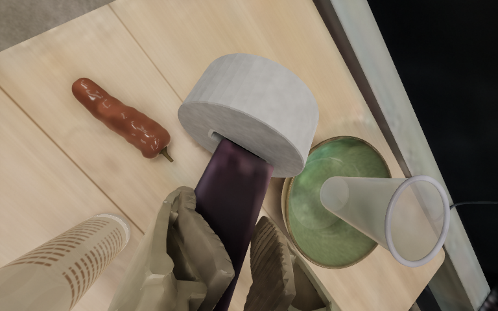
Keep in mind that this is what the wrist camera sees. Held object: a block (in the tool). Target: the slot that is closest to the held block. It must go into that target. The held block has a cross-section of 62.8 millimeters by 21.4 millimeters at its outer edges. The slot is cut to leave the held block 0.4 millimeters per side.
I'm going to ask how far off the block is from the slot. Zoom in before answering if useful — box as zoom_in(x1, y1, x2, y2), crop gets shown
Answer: zoom_in(150, 120, 290, 260)
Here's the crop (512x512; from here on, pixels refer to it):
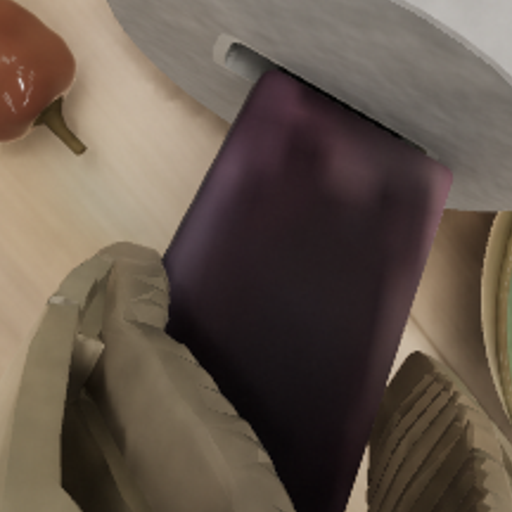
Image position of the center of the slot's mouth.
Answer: (324, 107)
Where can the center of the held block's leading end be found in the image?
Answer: (355, 127)
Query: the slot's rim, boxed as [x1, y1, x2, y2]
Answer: [220, 38, 431, 163]
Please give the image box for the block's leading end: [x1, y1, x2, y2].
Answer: [253, 62, 457, 181]
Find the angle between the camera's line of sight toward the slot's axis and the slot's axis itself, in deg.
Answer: 70
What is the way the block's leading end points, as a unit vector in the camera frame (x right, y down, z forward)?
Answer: [0.35, -0.84, 0.42]
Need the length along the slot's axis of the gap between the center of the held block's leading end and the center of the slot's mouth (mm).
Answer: 1.7
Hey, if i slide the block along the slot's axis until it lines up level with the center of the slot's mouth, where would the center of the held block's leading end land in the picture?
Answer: (357, 122)
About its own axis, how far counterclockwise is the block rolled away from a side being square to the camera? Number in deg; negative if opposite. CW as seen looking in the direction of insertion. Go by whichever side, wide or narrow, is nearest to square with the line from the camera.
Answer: -16
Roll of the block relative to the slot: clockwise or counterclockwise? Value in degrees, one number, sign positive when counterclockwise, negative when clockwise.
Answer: 0
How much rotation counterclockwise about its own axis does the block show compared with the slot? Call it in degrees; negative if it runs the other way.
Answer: 0
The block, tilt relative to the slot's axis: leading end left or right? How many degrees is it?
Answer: 1 deg left
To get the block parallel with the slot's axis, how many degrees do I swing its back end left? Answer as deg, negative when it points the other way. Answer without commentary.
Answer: +1
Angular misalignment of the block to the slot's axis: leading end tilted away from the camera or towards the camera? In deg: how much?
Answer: 5 deg away
